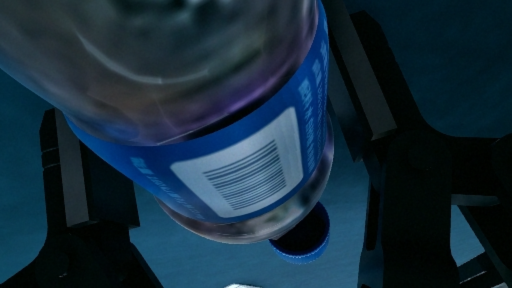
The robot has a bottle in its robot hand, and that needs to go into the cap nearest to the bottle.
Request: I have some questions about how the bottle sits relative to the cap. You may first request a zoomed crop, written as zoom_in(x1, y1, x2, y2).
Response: zoom_in(170, 20, 430, 280)
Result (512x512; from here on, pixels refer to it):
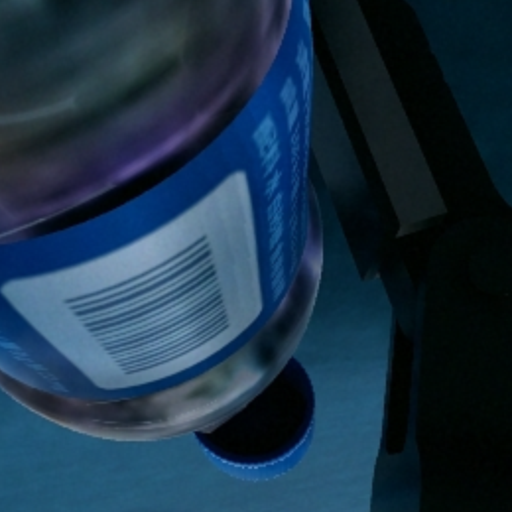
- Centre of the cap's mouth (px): (249, 399)
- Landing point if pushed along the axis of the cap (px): (208, 403)
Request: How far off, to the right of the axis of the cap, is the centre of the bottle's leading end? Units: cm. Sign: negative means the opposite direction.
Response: -0.95
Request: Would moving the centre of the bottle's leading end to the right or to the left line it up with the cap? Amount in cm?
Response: 0.95 cm right
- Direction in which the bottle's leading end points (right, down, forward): [0.20, 0.50, 0.84]
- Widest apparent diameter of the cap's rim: 113 px
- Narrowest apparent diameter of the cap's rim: 107 px
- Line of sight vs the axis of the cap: 21°
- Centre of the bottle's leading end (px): (197, 377)
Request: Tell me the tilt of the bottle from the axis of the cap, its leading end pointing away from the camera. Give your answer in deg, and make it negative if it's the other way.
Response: +1
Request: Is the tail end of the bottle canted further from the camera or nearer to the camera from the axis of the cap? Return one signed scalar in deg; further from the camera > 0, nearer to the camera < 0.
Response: -1
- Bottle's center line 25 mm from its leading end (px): (175, 332)
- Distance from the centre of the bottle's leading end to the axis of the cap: 0.98 cm
